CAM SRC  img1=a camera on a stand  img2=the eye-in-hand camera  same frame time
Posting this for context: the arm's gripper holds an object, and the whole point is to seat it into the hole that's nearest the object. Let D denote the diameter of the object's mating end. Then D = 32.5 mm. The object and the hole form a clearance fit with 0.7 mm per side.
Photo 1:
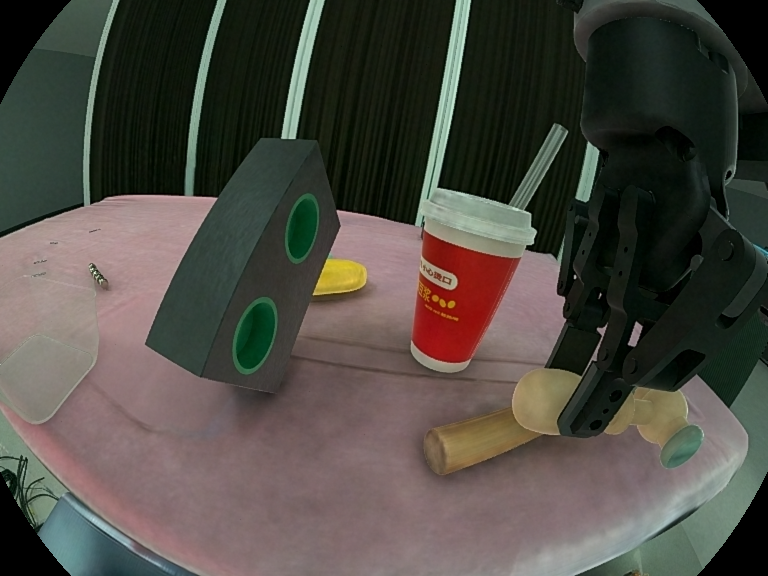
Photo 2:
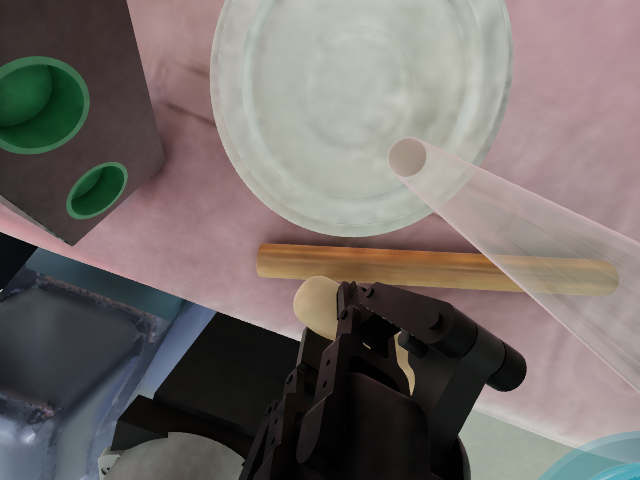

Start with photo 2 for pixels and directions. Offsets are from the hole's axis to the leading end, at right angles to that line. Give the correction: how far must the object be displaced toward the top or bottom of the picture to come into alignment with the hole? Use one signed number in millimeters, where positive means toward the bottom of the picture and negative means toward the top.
+13.8 mm
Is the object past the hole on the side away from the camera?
No
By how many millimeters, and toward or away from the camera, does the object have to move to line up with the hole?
3.2 mm away from the camera.
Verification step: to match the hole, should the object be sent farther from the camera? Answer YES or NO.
YES
